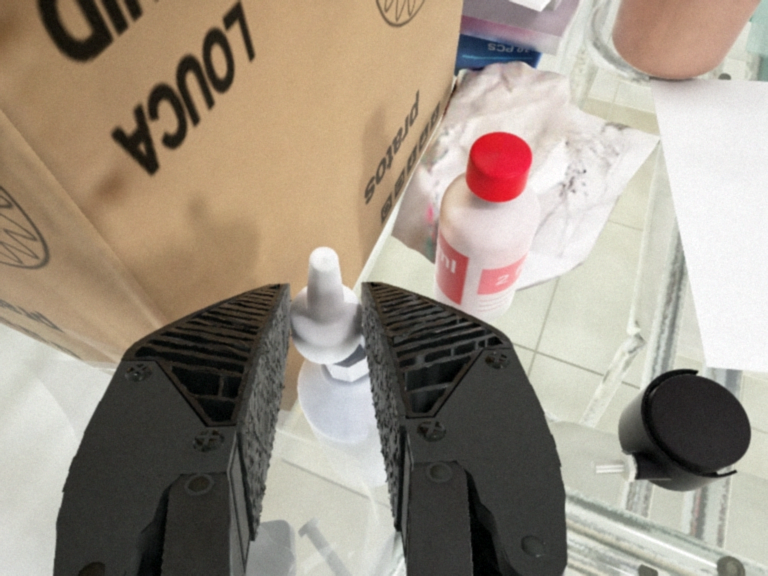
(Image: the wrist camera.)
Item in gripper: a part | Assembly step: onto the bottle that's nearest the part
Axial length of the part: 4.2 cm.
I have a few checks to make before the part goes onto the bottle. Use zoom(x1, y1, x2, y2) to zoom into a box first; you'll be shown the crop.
zoom(230, 190, 430, 390)
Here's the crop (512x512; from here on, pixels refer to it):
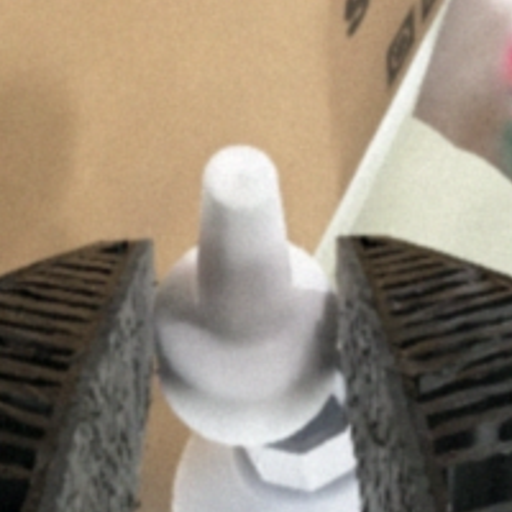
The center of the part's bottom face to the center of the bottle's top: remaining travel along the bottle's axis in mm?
4.8 mm
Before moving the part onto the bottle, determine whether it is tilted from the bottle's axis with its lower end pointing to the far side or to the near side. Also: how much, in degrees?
far side, 4.9 degrees
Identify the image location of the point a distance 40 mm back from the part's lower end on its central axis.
(240, 185)
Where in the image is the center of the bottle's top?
(295, 393)
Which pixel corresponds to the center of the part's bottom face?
(248, 364)
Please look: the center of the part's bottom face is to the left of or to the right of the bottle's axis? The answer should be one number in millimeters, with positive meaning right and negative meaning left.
-4.2
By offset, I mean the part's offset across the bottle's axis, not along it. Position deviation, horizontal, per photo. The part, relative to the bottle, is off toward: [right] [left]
Left
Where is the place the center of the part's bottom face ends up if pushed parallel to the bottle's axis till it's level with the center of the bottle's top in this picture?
(253, 382)
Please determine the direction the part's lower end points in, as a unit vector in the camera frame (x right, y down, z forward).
[-0.07, 0.45, 0.89]
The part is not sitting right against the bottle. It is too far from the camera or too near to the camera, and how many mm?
Too far from the camera, by 2.6 mm.
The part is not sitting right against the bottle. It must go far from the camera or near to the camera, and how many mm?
Near to the camera, by 2.6 mm.
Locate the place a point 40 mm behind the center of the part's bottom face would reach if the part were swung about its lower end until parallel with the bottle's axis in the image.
(190, 161)
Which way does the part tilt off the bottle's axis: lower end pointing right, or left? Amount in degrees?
left, 5.1 degrees
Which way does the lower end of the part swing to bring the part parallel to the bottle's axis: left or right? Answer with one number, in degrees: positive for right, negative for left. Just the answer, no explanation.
5.1
